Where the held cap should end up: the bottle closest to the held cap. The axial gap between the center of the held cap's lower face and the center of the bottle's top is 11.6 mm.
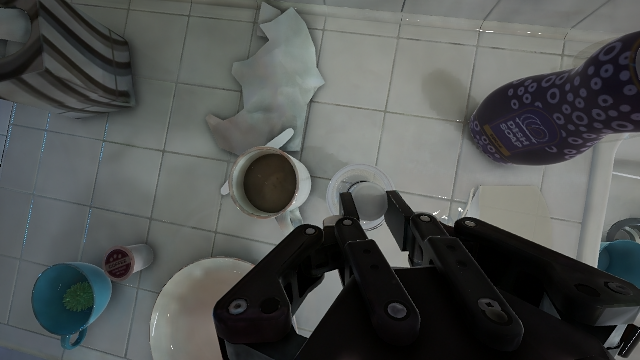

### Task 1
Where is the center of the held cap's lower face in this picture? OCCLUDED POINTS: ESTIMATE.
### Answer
x=365, y=202
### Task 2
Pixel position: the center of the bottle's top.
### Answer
x=363, y=198
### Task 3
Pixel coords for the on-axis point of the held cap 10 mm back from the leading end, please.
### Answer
x=368, y=201
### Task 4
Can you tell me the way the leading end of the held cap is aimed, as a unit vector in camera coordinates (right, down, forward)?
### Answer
[-0.03, 0.13, 0.99]
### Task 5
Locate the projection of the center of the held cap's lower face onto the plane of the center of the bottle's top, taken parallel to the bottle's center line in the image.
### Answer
x=364, y=201
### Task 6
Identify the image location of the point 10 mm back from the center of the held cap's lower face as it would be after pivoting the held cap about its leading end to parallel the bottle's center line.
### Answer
x=366, y=202
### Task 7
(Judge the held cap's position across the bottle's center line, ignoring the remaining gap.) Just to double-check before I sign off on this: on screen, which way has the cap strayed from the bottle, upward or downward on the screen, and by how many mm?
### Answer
Downward, 2.0 mm
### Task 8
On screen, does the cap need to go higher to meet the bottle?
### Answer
Yes
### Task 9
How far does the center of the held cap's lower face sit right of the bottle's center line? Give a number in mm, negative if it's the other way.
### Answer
0.5
